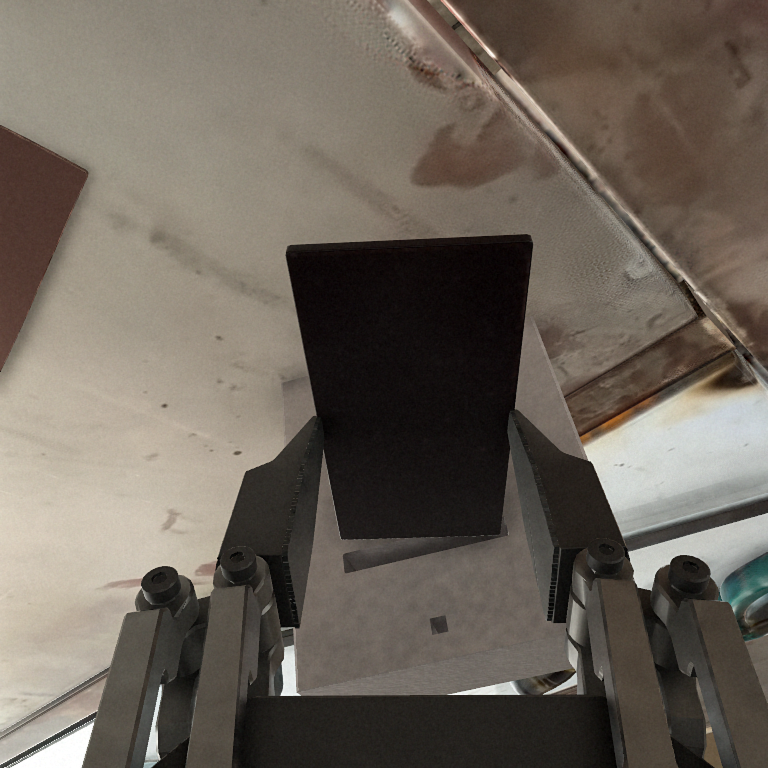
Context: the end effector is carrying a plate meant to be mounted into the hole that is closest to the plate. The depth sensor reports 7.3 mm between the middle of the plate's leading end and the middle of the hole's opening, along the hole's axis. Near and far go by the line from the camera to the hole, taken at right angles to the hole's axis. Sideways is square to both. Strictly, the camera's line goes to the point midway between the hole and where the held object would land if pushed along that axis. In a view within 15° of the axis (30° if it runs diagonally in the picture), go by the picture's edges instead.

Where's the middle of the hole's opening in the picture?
[423, 544]

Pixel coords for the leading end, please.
[419, 534]

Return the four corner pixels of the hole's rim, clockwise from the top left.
[342, 553], [503, 515], [509, 535], [344, 573]

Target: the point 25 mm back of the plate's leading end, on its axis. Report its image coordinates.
[417, 487]

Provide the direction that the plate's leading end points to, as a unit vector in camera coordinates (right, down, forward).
[0.06, 0.71, 0.70]

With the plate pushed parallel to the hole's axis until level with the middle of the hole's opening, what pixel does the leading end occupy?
[424, 543]

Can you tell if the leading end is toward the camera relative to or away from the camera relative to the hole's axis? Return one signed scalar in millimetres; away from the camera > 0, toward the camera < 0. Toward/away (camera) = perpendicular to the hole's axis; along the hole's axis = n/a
0.4

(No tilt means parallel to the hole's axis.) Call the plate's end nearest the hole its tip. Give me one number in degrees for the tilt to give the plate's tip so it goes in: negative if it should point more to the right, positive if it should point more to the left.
-13°

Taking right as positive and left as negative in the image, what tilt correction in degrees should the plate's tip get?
13°

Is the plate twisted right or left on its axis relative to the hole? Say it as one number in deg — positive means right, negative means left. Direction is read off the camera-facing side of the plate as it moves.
-7

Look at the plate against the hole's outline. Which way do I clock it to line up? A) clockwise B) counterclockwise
B

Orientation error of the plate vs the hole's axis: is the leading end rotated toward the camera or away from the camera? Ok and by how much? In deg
4° toward

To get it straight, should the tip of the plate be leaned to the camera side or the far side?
Lean it 4° to the far side.

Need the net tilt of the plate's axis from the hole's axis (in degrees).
13
